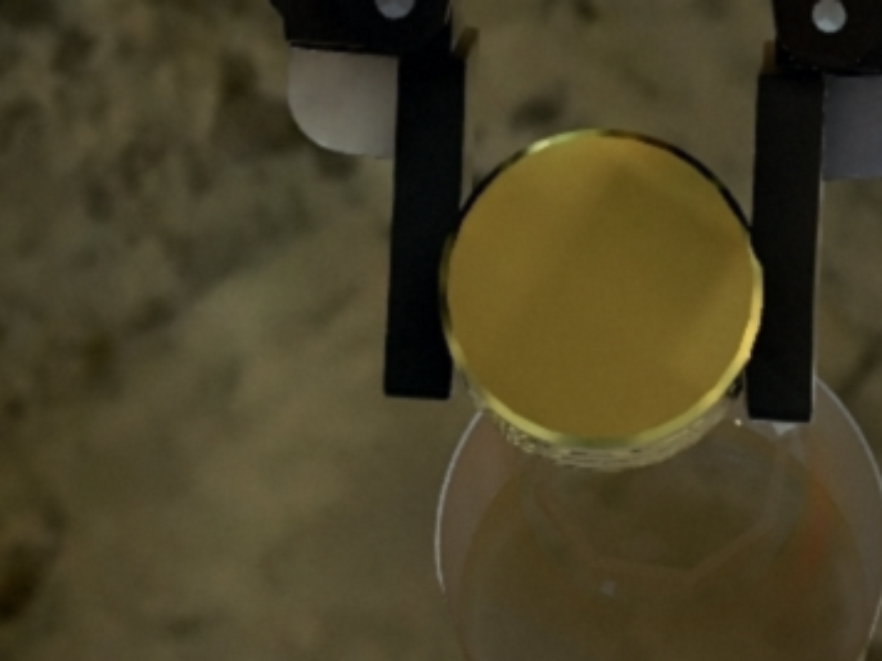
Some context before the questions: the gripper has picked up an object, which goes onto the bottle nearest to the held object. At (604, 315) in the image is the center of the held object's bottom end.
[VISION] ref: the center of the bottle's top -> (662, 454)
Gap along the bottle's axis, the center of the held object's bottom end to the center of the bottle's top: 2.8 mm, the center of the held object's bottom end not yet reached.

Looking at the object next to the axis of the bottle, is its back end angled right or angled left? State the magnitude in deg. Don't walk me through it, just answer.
left, 1 deg
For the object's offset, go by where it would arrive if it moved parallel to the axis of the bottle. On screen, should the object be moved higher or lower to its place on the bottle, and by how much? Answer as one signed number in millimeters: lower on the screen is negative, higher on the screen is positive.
-15.0 mm
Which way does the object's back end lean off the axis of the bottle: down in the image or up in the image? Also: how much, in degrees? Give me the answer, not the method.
0 deg
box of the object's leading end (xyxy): [447, 160, 762, 471]
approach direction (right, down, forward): [0.04, 0.11, 0.99]
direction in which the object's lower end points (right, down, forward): [0.06, 0.11, 0.99]
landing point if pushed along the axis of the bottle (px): (604, 319)
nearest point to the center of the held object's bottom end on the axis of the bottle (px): (662, 451)
